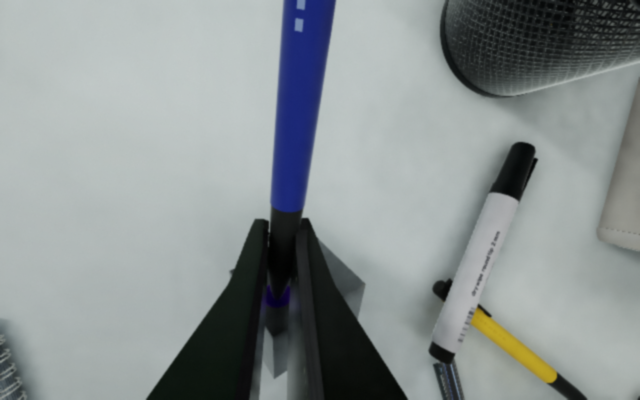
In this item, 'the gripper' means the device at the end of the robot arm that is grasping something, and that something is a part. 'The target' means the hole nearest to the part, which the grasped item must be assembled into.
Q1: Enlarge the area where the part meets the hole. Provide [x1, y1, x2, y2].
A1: [210, 220, 330, 340]
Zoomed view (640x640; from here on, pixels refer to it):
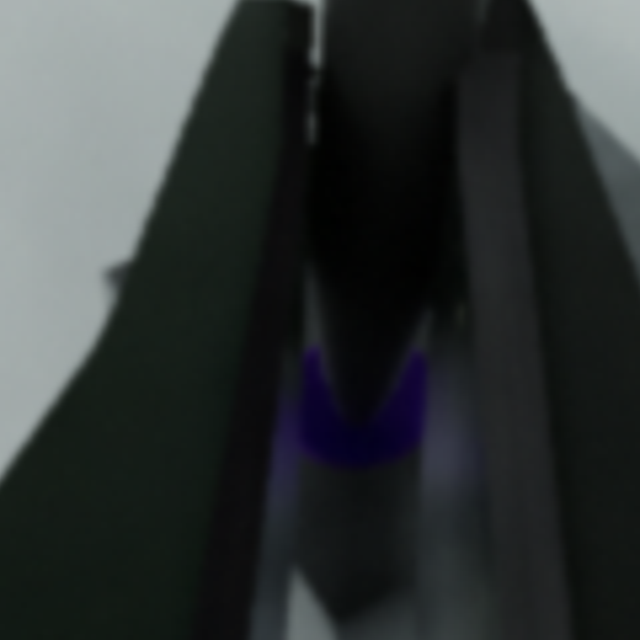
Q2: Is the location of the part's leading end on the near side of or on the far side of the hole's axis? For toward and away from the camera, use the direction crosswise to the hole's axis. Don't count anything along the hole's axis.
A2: Near side
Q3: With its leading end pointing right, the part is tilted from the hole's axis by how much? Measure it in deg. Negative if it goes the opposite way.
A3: -5
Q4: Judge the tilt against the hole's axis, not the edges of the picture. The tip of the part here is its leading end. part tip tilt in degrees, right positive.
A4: -5
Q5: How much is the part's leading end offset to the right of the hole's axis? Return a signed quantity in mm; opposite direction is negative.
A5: -0.2
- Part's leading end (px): (358, 410)
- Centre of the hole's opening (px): (360, 398)
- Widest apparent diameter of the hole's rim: 153 px
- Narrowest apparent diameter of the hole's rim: 122 px
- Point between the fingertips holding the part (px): (383, 142)
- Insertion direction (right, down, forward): [-0.07, 0.82, 0.57]
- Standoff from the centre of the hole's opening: 0.7 mm
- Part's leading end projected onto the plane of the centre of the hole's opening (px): (358, 417)
